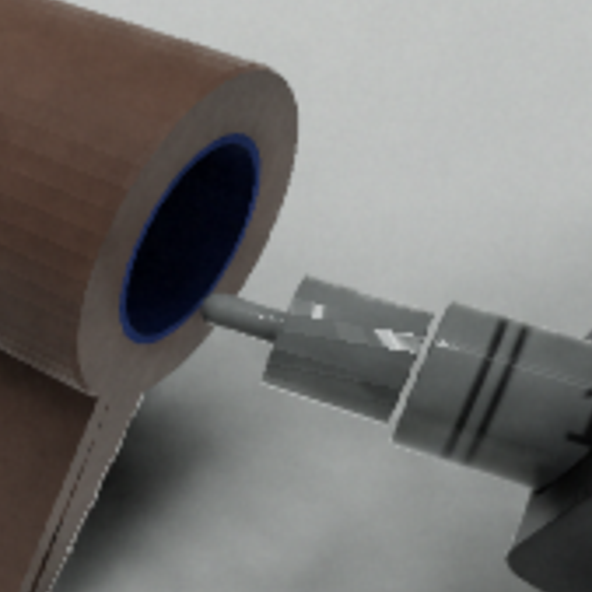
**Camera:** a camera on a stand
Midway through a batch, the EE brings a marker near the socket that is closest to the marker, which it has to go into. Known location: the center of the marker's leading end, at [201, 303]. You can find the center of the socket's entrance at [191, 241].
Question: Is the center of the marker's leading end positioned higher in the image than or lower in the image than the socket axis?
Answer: lower
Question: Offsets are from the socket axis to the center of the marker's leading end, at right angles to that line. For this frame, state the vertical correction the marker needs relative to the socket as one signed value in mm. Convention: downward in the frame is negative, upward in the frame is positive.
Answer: +4 mm
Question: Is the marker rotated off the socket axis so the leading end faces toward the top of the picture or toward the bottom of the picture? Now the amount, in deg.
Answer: down, 6.7°
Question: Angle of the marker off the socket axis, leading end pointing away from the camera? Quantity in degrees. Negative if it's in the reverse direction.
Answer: -14.3
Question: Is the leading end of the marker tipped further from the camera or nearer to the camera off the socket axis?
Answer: nearer
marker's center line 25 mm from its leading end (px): [541, 410]
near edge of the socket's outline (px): [150, 222]
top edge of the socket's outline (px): [243, 145]
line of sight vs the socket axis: 67.6°
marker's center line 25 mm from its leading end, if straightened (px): [516, 443]
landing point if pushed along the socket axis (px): [159, 285]
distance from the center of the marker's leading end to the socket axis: 5 mm
